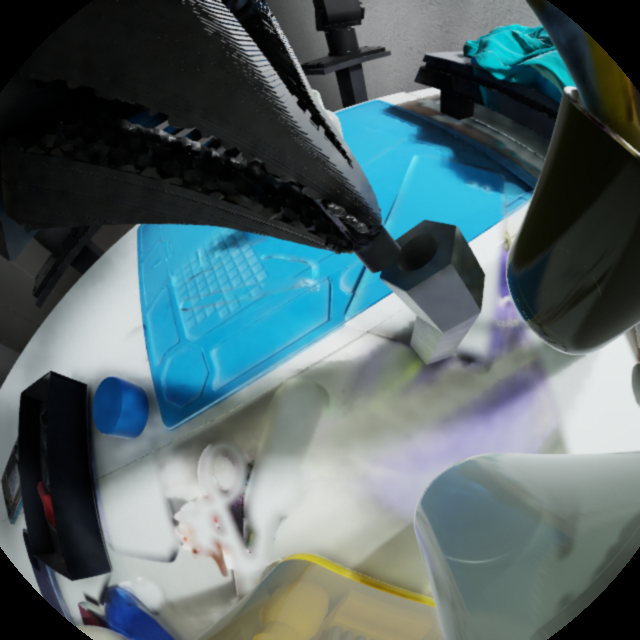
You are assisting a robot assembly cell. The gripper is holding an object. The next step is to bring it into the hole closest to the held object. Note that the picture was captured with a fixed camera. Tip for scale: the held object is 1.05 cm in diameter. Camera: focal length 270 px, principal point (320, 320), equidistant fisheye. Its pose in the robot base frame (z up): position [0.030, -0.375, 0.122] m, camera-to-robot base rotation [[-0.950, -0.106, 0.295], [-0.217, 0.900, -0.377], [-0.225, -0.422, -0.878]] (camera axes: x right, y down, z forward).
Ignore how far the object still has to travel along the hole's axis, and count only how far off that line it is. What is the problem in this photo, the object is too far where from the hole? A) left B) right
A
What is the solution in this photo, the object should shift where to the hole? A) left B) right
B
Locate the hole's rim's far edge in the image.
(407, 242)
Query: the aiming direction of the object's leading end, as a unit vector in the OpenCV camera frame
[0.68, 0.62, 0.39]
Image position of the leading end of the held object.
(385, 259)
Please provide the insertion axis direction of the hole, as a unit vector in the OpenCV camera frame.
[0.71, 0.49, 0.51]
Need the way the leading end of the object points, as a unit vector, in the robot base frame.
[-0.59, 0.26, -0.76]
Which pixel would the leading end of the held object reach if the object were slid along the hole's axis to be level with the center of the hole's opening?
(402, 278)
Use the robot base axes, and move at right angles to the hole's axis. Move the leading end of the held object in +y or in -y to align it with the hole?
-y
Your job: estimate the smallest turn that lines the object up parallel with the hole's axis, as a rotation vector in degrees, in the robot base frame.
[-8, -2, 6]
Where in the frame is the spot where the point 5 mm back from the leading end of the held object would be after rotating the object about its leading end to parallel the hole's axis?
(373, 247)
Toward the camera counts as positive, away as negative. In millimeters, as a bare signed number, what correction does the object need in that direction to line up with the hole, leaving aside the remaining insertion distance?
-5.0
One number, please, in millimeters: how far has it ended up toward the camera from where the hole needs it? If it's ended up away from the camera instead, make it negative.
+5.0 mm
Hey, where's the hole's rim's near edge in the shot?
(427, 263)
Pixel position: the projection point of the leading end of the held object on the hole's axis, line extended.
(400, 232)
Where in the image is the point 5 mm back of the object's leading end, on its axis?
(373, 245)
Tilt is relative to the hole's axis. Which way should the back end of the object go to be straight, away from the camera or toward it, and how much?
Toward the camera, 10 degrees.
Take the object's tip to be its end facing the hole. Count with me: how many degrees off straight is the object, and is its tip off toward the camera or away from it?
10 degrees, toward the camera.
